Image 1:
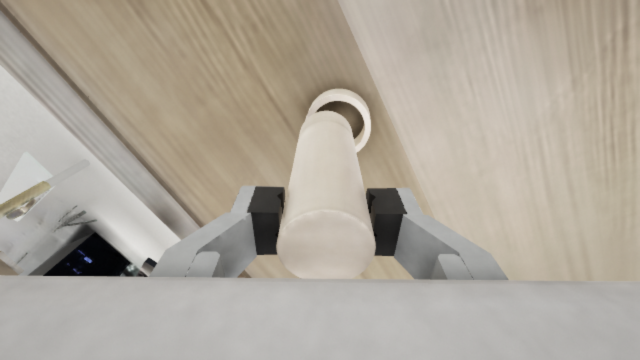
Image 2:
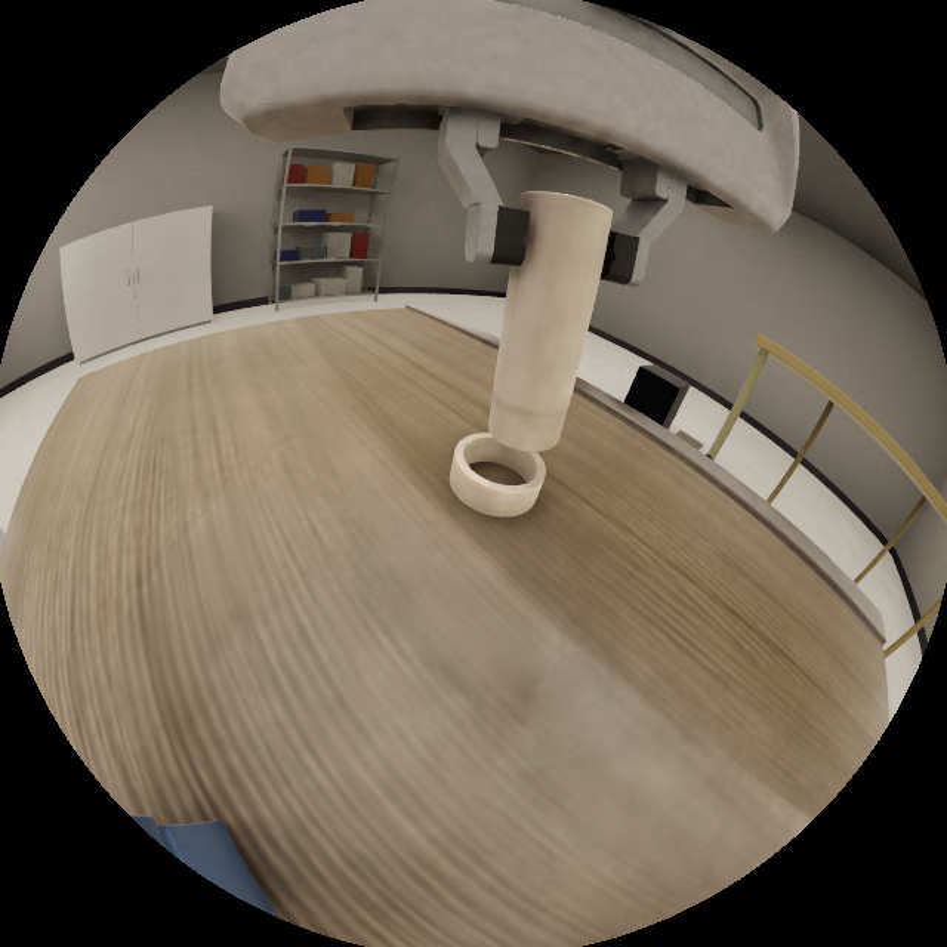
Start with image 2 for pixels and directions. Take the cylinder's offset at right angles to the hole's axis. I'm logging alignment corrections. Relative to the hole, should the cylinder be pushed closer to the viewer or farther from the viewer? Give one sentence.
It should be pushed closer to the viewer.

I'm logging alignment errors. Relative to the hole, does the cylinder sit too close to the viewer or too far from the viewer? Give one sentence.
It sits too far from the viewer.

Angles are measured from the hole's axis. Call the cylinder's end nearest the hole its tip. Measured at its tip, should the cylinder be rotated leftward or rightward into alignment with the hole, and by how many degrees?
Leftward, 5°

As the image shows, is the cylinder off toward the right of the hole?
Yes

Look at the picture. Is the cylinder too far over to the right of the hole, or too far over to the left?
right

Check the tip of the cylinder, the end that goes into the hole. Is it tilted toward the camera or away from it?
Away from it
